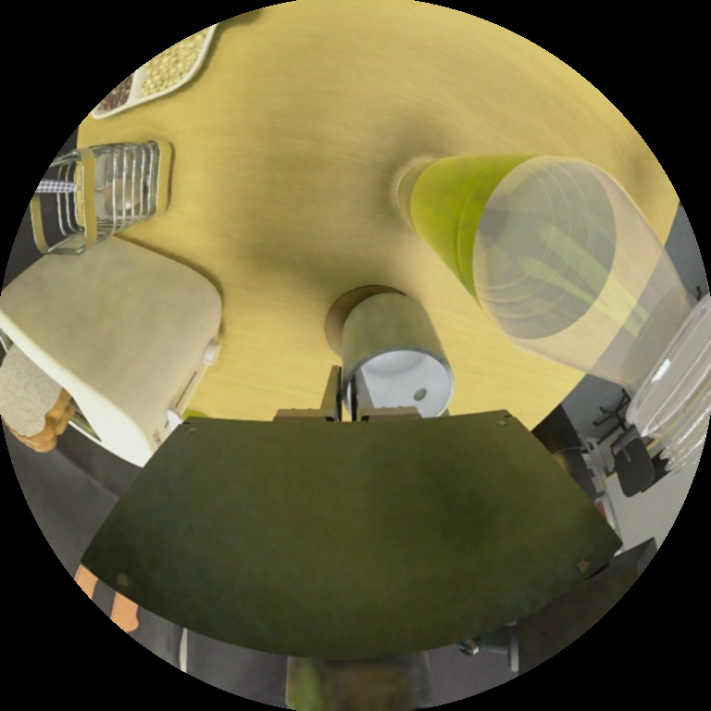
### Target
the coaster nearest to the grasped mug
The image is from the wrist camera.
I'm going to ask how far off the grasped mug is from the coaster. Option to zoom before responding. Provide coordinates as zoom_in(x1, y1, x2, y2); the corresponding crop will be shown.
zoom_in(290, 230, 540, 480)
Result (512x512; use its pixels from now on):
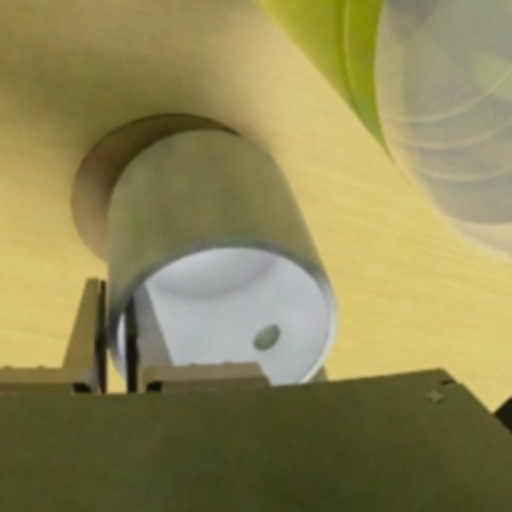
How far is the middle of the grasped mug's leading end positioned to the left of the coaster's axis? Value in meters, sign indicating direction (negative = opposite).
-0.0137
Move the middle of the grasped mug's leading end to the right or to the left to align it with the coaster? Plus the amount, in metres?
left, 0.0137 m
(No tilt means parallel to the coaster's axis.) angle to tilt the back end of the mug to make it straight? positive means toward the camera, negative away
-10°
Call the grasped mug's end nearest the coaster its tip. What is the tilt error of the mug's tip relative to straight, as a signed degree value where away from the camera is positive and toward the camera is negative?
+10°
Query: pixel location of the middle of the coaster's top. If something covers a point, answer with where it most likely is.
[172, 208]
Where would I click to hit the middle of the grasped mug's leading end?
[202, 218]
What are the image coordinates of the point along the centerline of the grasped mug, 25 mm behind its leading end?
[207, 244]
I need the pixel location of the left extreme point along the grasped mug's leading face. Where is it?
[111, 231]
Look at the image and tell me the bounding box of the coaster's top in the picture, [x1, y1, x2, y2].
[71, 115, 272, 282]
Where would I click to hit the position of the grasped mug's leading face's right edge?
[292, 206]
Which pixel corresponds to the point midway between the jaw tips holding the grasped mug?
[115, 308]
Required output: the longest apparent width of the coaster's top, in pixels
202 px
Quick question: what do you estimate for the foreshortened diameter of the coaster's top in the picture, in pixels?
165 px
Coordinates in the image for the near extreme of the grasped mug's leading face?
[190, 130]
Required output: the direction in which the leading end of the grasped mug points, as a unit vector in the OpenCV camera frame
[0.03, -0.52, 0.85]
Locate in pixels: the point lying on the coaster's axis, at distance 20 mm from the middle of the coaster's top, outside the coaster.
[175, 233]
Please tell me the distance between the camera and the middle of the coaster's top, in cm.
25.2 cm
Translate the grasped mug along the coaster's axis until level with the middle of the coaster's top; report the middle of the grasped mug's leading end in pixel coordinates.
[199, 204]
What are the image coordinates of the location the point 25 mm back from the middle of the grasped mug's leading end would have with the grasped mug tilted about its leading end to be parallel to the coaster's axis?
[208, 252]
